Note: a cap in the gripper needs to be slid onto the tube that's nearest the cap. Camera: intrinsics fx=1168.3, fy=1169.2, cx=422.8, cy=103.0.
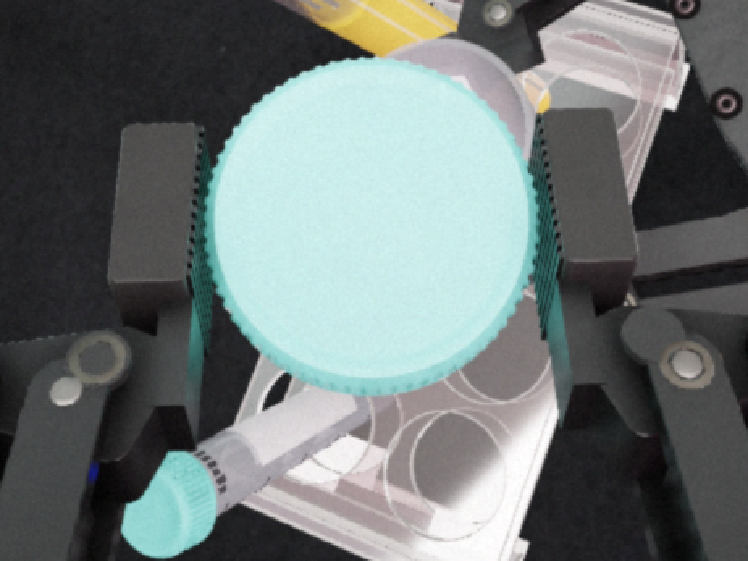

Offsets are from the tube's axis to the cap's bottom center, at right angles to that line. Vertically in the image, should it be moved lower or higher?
Higher
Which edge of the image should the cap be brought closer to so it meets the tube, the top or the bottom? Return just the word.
top
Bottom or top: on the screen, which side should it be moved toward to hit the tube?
top
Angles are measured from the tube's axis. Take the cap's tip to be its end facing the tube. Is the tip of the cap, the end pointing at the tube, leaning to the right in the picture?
No
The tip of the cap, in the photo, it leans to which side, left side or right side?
left
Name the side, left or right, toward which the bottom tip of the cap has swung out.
left
